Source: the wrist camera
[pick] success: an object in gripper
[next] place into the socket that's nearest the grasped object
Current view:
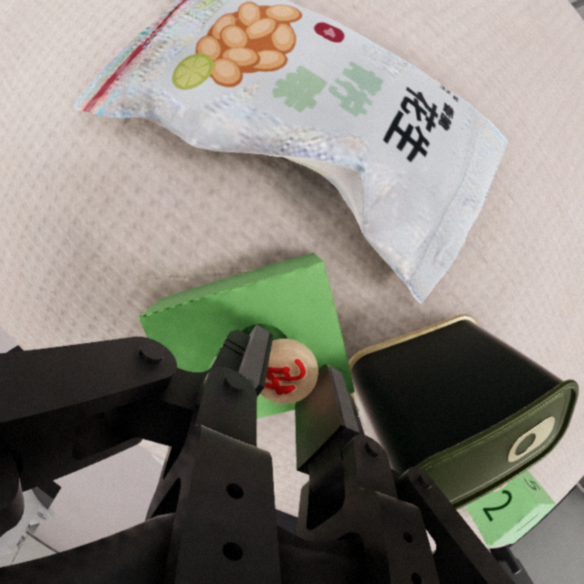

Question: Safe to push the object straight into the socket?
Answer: Not yet. Tilt the object's rear end 3° away from the viewer, pivoting on its leading end. Move the object 9.2 mm to the left and 2.2 mm away from the viewer. Then guide it straight in.
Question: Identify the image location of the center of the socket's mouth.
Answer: (261, 350)
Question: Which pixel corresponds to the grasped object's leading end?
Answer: (284, 365)
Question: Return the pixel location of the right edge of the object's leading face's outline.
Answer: (314, 365)
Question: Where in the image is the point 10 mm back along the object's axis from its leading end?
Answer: (284, 377)
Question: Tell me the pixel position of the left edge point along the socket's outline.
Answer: (233, 350)
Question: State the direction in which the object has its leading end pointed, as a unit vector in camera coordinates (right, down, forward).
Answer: [-0.03, -0.20, 0.98]
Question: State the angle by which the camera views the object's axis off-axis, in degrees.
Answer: 26°
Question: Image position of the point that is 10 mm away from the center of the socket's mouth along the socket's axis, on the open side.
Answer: (261, 361)
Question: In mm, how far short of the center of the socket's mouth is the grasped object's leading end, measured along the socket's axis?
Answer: 18.0 mm
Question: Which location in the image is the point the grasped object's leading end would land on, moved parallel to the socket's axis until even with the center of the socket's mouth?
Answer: (282, 346)
